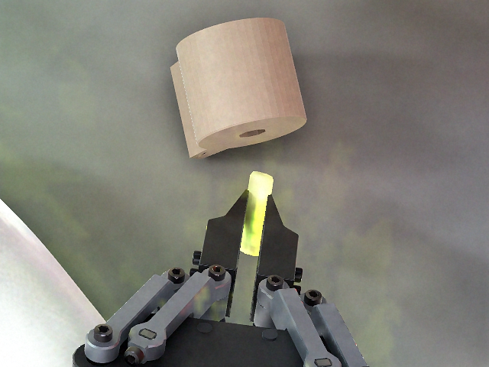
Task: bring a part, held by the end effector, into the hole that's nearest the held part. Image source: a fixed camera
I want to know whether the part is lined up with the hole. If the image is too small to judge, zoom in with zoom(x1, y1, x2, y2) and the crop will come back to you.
zoom(180, 80, 370, 270)
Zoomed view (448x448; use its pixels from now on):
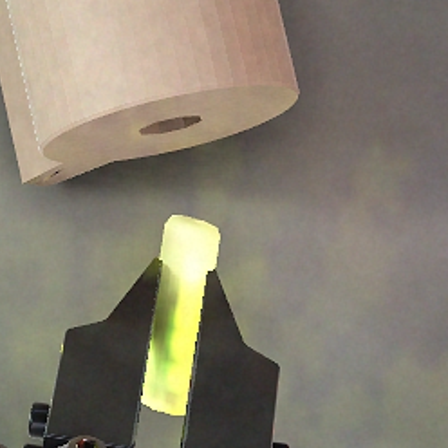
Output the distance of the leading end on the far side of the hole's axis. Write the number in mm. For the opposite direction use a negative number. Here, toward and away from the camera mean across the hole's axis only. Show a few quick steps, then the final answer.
Leading end at (192, 218), hole at (170, 125)
Gap along the axis ≈ 16.2 mm
Pushed straight in, it lands at (169, 117)
Its miss has a component of 8.3 px toward the camera
Scale that way ≈ 1.32 px/mm
Offset = 8.3 / 1.32 = 6.3 mm
Answer: -6.3
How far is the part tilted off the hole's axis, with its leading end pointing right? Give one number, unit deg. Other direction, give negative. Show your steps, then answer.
Leading end at (192, 218)
20 mm back along its center line: (173, 346)
If it were straight, that would be at (221, 344)
The difference has a component of 47.5 px left
At about 6.54 px/mm, that's 47.5 / 6.54 = 7.3 mm
Its back end leans asin(7.3 / 20) = 21° that way, so its leading end points right
Answer: 21
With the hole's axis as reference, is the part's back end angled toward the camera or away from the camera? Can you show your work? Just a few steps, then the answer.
If it were straight, the part would be seen about 80° from end-on
It's seen about 94° from end-on
Its back end leans 94 - 80 = 14° away from the camera, so its leading end points toward the camera
Answer: Away
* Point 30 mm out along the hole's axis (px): (212, 311)
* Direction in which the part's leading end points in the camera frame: [0.15, -0.99, -0.07]
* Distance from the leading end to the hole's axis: 6.3 mm
